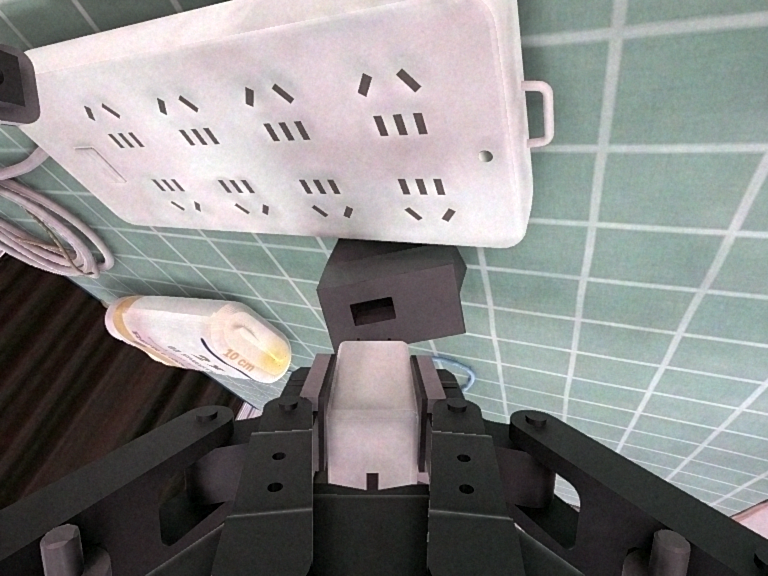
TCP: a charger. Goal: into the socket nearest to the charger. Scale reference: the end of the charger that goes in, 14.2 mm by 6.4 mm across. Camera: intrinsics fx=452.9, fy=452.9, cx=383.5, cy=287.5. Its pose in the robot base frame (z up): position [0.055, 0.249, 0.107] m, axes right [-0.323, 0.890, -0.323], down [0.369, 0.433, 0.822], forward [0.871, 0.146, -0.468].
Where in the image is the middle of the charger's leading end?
(373, 344)
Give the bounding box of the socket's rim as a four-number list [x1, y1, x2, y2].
[349, 296, 396, 326]
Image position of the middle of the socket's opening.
(373, 311)
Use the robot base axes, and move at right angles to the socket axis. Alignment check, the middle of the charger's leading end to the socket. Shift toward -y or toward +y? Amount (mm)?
-y, 5.1 mm
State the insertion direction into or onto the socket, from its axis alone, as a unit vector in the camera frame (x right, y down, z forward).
[0.01, -0.37, 0.93]
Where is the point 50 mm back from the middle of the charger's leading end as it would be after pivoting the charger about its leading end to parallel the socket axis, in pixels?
(369, 423)
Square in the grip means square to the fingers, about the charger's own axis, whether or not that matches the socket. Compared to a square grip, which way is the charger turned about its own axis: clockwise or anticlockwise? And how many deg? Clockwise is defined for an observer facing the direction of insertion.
Anticlockwise, 1°
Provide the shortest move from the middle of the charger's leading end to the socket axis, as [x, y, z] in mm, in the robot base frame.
[-6.6, -5.1, -5.8]
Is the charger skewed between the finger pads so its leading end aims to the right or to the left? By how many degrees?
0°
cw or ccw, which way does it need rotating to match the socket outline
ccw
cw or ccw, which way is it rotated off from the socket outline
cw
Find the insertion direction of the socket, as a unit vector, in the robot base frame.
[0.67, -0.02, -0.74]
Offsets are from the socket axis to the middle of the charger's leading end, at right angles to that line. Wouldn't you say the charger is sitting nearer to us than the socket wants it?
No
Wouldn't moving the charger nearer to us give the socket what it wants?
Yes
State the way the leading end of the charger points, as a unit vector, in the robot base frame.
[0.73, 0.00, -0.68]
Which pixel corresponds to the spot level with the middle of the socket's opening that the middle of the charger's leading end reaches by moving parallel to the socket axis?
(374, 332)
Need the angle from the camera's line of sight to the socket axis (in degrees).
25°
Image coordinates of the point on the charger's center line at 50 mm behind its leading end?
(372, 412)
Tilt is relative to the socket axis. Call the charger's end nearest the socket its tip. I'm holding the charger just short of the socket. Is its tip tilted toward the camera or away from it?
Away from the camera.
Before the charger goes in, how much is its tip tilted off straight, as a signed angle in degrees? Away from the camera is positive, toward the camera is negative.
+5°
